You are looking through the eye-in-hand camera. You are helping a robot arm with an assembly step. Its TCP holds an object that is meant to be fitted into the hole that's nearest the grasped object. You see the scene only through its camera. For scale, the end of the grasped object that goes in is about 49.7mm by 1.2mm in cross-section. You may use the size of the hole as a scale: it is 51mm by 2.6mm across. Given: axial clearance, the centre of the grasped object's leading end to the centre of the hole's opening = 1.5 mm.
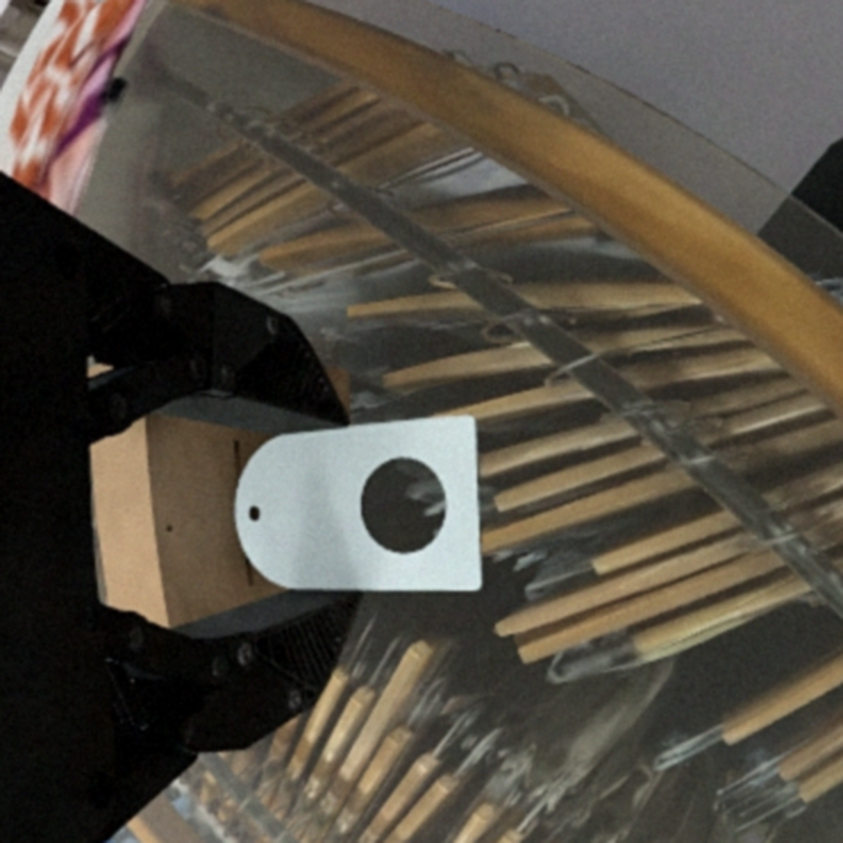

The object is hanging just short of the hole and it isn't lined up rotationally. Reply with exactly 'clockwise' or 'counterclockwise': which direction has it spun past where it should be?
clockwise
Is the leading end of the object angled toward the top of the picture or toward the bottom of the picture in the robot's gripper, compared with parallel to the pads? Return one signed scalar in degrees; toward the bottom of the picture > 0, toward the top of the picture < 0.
-1
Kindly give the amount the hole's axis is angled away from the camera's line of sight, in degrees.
45
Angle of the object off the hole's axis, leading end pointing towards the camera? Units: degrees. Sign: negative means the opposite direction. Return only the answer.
5
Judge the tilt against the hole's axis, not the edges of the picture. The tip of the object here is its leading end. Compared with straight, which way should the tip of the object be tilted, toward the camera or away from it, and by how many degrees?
Away from the camera, 5°
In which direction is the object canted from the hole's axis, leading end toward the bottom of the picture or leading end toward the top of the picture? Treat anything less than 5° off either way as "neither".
neither
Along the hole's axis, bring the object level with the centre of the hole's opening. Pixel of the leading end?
(233, 514)
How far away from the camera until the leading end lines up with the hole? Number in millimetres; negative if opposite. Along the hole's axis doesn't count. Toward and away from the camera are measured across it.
5
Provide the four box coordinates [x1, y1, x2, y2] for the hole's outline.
[233, 440, 253, 587]
